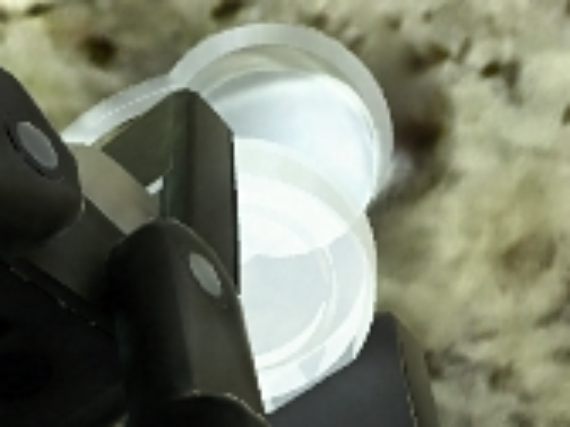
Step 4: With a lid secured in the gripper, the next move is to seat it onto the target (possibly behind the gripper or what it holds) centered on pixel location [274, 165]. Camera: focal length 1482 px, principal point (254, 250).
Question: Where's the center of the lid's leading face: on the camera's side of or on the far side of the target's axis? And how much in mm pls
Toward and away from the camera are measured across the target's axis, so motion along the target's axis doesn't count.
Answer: 1 mm to the far side
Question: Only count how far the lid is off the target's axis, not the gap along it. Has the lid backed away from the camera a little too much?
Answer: Yes
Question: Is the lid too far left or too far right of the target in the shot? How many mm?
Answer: Left, 6 mm
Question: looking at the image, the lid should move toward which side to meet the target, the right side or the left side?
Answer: the right side
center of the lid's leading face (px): (233, 264)
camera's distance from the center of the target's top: 18.6 cm
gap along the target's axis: 22 mm
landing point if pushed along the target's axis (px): (227, 180)
